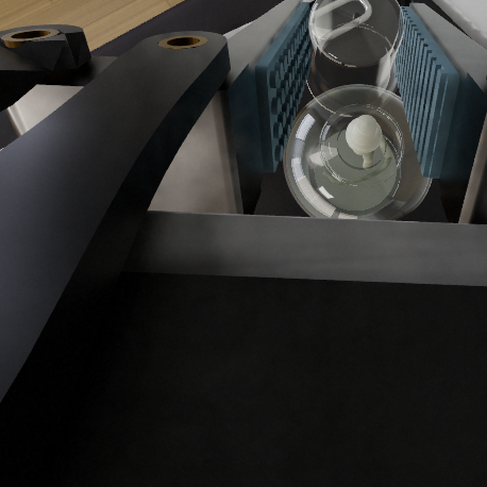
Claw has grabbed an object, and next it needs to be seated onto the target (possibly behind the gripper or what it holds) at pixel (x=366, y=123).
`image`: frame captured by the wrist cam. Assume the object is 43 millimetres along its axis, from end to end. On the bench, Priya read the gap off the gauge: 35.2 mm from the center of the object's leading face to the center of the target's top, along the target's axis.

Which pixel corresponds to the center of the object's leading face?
[353, 70]

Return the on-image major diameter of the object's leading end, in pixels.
95 px

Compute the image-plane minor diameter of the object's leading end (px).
91 px

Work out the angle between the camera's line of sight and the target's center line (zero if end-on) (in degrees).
19°

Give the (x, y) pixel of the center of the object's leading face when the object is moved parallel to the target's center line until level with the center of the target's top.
[349, 105]

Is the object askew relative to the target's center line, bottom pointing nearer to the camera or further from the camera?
further

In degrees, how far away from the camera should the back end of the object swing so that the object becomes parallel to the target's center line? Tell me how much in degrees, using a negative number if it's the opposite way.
9

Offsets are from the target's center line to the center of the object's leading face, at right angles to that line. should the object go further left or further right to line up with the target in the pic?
further right

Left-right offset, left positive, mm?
9.0 mm

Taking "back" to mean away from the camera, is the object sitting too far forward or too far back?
too far back

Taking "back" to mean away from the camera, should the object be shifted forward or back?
forward

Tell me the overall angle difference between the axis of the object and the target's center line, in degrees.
9°
